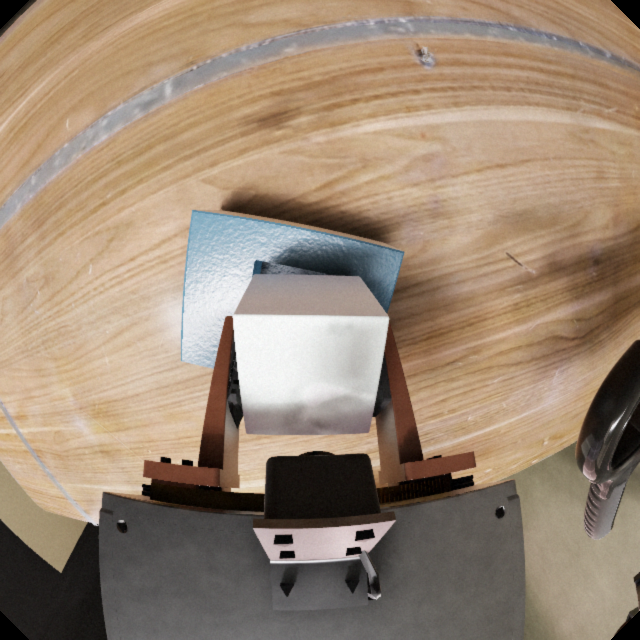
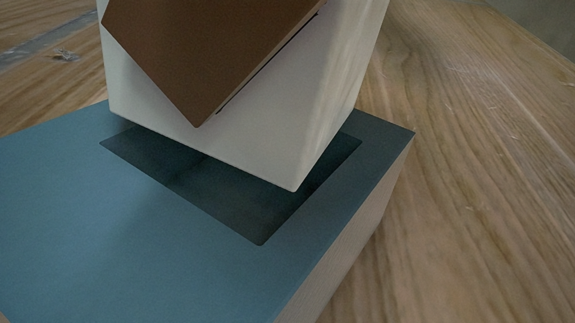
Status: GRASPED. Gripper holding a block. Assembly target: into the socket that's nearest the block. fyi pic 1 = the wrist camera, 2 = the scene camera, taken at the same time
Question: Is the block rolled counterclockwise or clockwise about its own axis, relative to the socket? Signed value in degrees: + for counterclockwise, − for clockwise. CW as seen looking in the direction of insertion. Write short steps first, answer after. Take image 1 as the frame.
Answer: Across its leading end, its midline runs from (255, 324) to (355, 325)
Matched to the socket, that would run from (255, 316) to (354, 333)
So it's rolled about 10° counterclockwise
So: 10
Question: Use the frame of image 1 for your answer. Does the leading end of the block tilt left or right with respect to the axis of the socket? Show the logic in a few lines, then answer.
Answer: Leading end at (305, 325)
50 mm back along its center line: (309, 382)
If it were straight, that would be at (302, 375)
The difference has a component of 7.7 px right
At about 2.76 px/mm, that's 7.7 / 2.76 = 2.8 mm
Its back end leans asin(2.8 / 50) = 3° that way, so its leading end points left
So: left
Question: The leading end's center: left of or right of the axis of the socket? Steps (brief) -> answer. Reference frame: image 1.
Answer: Leading end at (305, 325), socket at (297, 321)
Gap along the axis ≈ 8.0 mm
Pushed straight in, it lands at (306, 320)
Its miss has a component of 8.9 px right
Scale that way ≈ 1.85 px/mm
Offset = 8.9 / 1.85 = 4.8 mm
So: right
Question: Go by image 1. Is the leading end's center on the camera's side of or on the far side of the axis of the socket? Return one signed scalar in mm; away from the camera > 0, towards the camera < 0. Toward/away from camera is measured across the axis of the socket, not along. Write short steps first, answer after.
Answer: Image 1: leading end at (305, 325), socket at (297, 321)
Image 2: leading end at (246, 111), socket at (240, 142)
Let g be the gap along the axis, d the offset away from image 1's camera, and s the offset to the right in image 1
s ≈ 4.8 mm
In image 1 it looks 1.3 mm out along the axis: 0.35 g + 0.93 d - 0.04 s = 1.3
In image 2 it looks 9.3 mm out along the axis: 0.82 g - 0.31 d + 0.48 s = 9.3
Solving: g = 8.0 mm, d = -1.4 mm
So: -1.4
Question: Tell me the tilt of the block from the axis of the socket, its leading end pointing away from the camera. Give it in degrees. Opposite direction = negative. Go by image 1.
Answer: -3
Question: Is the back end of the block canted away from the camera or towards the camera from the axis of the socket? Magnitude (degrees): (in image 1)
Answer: away, 3 deg
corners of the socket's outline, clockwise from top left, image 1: (254, 259), (359, 281), (334, 375), (241, 357)
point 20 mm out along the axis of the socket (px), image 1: (294, 336)
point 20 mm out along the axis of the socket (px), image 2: (243, 81)
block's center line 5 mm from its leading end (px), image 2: (248, 96)
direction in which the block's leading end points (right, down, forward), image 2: [-0.19, 0.79, 0.58]
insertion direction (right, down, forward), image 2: [-0.11, 0.79, 0.61]
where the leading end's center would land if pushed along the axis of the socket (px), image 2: (245, 133)
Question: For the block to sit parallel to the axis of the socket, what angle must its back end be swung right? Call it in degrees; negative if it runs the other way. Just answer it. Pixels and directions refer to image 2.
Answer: -4
